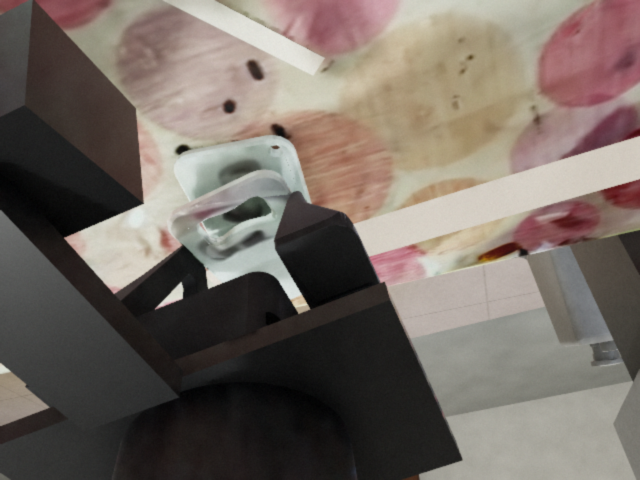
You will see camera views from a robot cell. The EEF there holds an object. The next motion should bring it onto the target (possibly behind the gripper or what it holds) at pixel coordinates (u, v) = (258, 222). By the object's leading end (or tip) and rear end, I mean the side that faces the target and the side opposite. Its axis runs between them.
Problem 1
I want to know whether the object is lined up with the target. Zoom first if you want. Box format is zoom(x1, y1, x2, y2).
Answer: zoom(140, 40, 430, 330)
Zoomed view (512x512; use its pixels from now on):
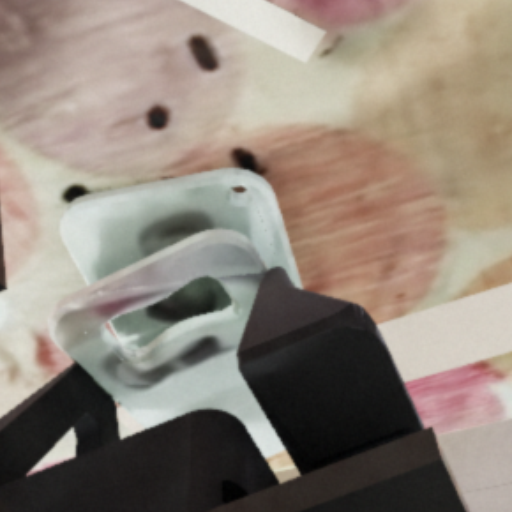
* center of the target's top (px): [208, 322]
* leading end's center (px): [215, 364]
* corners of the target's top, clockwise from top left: [41, 217], [264, 174], [337, 403], [167, 431]
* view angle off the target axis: 48.5°
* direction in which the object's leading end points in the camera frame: [-0.26, -0.74, 0.62]
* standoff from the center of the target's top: 8 mm
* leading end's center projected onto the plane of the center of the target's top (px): [215, 338]

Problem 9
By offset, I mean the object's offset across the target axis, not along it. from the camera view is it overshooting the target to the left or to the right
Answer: to the right

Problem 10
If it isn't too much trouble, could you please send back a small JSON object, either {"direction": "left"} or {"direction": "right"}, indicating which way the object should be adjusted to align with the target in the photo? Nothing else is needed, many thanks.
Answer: {"direction": "left"}

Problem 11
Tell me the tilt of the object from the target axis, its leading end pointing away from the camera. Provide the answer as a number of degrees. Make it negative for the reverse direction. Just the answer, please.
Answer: 1.4

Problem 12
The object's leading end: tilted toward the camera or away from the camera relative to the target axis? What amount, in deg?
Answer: 1.4° away

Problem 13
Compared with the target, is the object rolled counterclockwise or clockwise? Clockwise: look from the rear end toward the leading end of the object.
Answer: counterclockwise

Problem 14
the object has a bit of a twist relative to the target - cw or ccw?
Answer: ccw

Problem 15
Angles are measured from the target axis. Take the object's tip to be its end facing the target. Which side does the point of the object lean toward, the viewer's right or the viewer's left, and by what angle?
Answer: The viewer's left, 11.8°

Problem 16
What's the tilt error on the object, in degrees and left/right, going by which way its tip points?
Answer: 11.8° left

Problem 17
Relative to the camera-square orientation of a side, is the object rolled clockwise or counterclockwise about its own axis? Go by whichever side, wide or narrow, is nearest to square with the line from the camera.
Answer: counterclockwise

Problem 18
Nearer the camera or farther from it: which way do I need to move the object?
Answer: Nearer the camera.

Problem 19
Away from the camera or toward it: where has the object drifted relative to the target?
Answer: Away from it
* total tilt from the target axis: 11.9°
